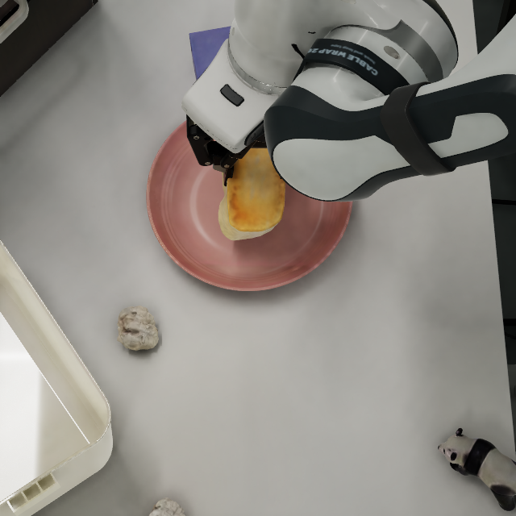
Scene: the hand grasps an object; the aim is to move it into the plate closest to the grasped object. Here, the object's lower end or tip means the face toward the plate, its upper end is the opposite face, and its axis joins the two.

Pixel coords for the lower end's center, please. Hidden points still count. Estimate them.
[249, 185]

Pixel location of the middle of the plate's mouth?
[249, 192]

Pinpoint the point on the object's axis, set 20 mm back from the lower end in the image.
[252, 180]

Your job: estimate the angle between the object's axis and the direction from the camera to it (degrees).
16.3

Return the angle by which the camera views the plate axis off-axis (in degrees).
22.3

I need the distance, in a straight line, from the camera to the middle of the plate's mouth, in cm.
158.6 cm

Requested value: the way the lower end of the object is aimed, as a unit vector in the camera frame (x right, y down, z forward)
[-0.15, 0.20, 0.97]

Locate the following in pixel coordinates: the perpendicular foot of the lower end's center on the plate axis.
[248, 186]

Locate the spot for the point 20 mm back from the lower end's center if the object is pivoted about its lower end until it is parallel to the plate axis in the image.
[248, 177]

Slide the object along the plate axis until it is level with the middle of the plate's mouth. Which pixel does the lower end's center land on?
[249, 191]

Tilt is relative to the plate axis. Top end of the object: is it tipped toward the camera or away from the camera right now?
toward

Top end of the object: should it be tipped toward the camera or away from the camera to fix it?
away

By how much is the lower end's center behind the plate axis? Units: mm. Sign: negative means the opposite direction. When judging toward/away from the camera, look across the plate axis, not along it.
+1.0

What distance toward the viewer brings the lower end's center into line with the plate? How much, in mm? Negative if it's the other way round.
+1.0

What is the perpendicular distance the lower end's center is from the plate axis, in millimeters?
1.1
